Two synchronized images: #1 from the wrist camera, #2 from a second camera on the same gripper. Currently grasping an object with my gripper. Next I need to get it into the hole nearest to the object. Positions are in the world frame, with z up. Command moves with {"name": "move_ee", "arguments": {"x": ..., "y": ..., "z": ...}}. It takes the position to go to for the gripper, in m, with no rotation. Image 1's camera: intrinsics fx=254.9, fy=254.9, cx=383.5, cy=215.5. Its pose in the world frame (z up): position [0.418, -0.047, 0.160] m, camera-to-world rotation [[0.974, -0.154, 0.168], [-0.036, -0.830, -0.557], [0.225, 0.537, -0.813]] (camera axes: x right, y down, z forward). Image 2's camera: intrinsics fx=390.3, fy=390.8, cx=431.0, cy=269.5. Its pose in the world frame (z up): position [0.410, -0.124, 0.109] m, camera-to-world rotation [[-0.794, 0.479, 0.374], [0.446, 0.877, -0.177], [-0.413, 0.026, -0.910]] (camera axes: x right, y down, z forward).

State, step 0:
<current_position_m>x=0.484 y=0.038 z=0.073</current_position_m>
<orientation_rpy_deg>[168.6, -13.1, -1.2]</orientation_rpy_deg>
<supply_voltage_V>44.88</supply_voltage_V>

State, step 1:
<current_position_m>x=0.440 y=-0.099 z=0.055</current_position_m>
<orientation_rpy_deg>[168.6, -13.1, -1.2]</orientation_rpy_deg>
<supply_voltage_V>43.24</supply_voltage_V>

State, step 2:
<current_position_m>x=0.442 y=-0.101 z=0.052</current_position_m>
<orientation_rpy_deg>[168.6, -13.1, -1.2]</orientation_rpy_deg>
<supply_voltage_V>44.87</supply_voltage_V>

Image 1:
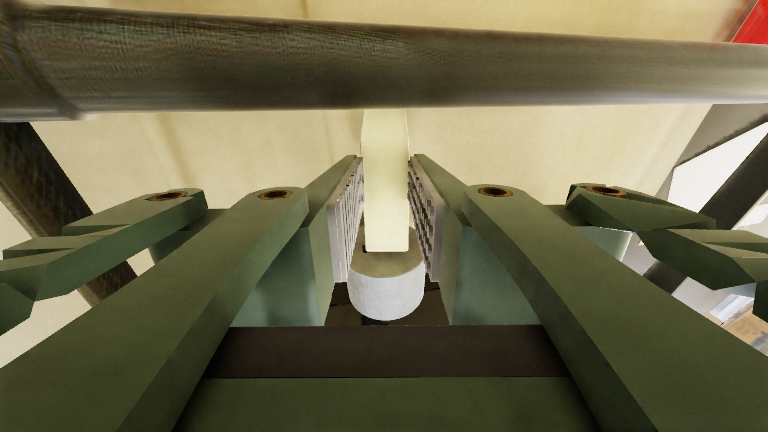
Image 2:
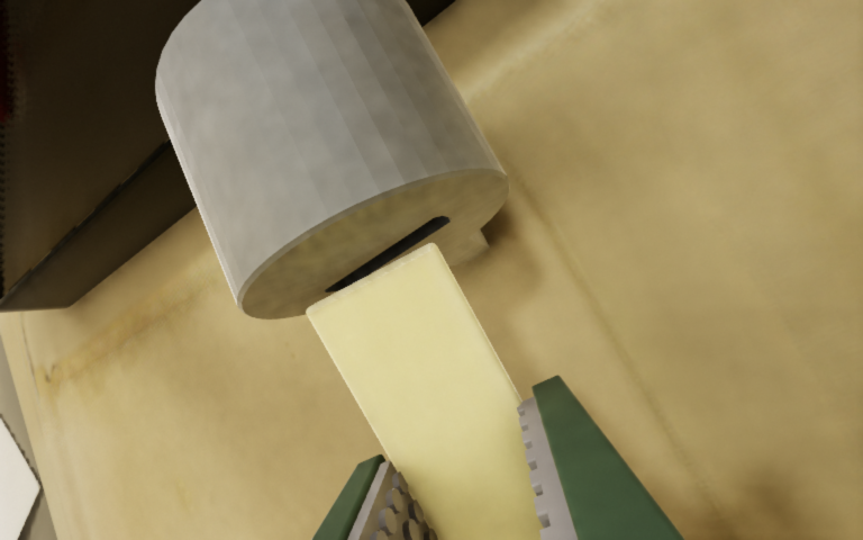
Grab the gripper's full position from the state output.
x=0.442 y=-0.101 z=0.052
